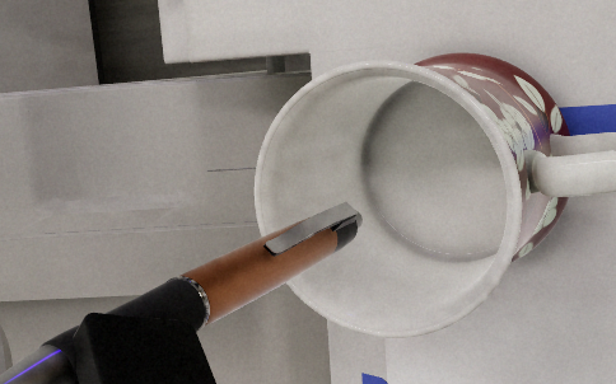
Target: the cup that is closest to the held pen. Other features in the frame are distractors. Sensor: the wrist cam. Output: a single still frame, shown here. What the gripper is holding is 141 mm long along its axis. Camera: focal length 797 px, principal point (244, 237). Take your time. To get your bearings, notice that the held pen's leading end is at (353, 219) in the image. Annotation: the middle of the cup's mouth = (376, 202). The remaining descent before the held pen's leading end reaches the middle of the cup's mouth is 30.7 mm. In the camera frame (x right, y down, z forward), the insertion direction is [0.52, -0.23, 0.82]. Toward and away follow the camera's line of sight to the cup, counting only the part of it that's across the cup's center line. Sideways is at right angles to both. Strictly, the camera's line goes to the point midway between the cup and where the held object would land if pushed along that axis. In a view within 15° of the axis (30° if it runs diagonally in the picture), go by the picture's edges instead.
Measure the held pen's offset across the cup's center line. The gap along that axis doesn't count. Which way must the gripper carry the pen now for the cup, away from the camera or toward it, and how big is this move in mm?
Away from the camera, 5.4 mm.
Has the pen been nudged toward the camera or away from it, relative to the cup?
Toward it
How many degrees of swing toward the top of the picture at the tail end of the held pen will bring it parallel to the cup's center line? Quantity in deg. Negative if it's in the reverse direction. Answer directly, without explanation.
-0.4
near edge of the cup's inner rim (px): (495, 139)
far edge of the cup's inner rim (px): (277, 254)
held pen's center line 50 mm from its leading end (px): (269, 262)
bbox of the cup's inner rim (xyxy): [262, 69, 511, 327]
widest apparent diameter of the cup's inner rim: 265 px
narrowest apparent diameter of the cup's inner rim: 243 px
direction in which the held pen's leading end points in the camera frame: [0.52, -0.23, 0.82]
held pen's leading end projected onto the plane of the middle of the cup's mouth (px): (391, 198)
